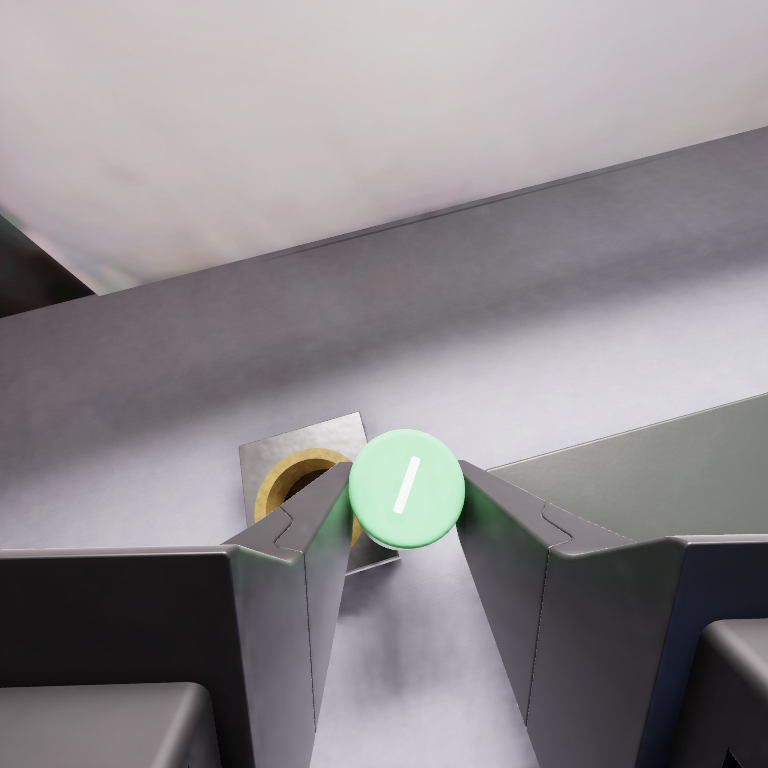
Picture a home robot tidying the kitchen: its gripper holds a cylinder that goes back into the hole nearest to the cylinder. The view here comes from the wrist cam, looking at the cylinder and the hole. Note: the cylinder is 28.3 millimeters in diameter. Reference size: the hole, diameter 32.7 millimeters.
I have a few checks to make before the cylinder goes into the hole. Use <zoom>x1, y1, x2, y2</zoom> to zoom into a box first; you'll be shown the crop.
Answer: <zoom>190, 260, 660, 730</zoom>
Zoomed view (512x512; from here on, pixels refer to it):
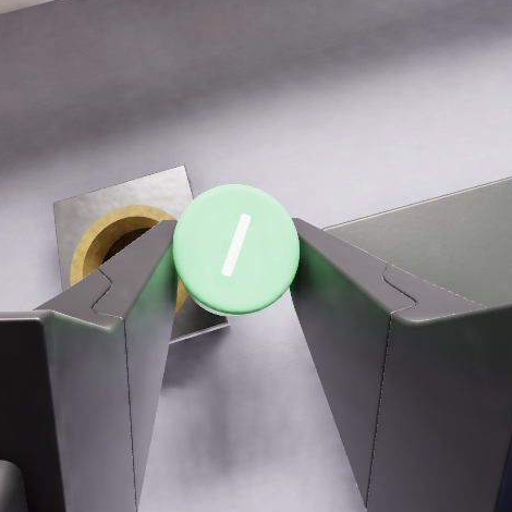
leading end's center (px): [229, 261]
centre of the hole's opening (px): [132, 266]
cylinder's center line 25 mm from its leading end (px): [235, 246]
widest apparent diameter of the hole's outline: 108 px
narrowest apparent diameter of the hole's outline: 97 px
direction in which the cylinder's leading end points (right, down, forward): [-0.02, 0.42, 0.91]
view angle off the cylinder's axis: 8.1°
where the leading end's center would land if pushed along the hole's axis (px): [231, 269]
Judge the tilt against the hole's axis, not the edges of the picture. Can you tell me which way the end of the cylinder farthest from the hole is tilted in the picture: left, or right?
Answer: Right
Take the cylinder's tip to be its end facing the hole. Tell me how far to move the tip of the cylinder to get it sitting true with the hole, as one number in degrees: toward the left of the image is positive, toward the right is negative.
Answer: -5.5°
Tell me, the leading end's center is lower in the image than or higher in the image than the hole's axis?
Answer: lower
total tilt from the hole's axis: 5.7°
